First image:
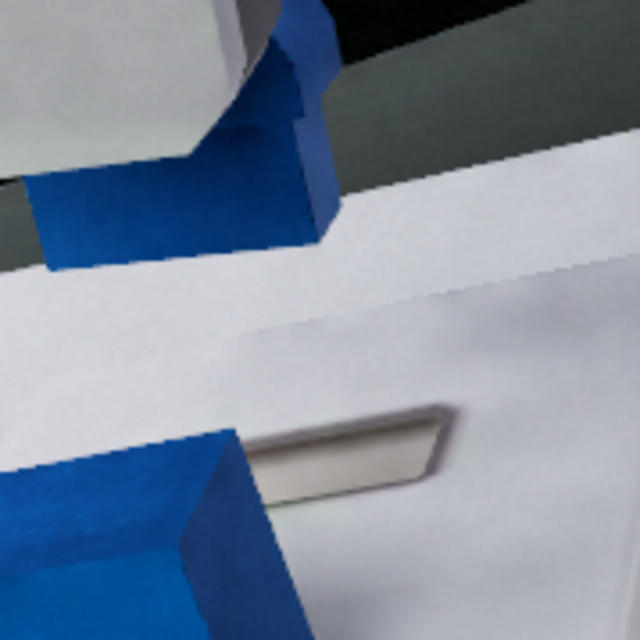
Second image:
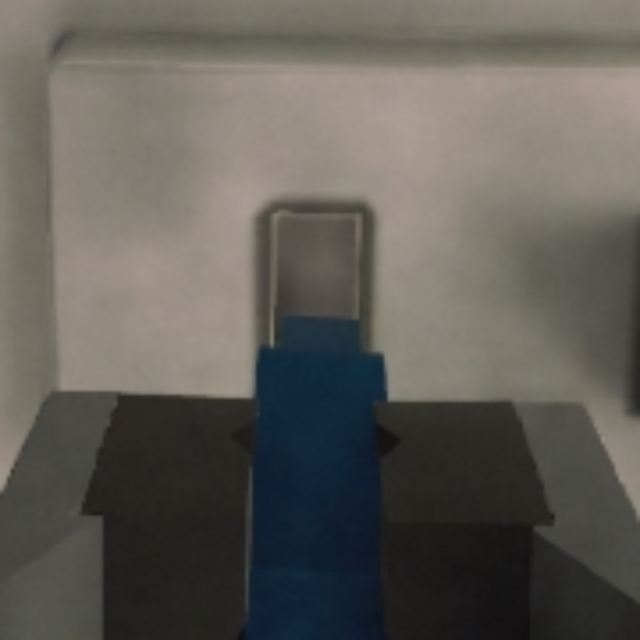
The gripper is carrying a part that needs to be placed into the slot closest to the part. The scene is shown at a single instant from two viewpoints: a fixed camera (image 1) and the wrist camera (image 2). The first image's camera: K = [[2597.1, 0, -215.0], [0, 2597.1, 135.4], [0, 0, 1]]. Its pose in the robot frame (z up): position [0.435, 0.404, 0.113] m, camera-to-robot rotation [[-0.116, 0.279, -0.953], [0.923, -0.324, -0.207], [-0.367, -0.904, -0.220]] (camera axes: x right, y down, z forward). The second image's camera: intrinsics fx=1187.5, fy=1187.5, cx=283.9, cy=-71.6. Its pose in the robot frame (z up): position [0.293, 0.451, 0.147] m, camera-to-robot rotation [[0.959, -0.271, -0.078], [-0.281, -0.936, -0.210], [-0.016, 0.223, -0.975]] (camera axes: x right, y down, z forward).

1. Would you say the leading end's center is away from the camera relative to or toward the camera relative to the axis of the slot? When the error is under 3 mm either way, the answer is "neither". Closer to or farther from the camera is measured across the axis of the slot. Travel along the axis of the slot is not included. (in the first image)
neither

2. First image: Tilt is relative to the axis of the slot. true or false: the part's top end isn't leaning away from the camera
true

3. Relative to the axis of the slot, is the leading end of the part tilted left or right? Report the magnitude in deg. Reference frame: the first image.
left, 6.7 deg

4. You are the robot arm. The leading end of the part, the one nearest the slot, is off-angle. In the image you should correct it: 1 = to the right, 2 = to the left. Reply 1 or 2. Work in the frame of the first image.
1
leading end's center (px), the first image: (194,239)
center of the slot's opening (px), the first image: (281,470)
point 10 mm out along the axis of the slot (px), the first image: (230,332)
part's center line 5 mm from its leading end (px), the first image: (177,166)
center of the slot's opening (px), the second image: (316,310)
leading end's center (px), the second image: (319,420)
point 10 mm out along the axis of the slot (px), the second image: (317,372)
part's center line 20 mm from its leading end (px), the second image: (319,579)
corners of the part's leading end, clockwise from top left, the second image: (281,315), (360,316), (357,524), (280,522)
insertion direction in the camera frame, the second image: [0.02, -0.22, 0.97]
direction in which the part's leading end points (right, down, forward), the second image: [0.03, -0.10, 0.99]
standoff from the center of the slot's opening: 16.7 mm
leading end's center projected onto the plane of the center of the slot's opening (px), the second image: (317,311)
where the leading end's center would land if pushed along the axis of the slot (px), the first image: (280,471)
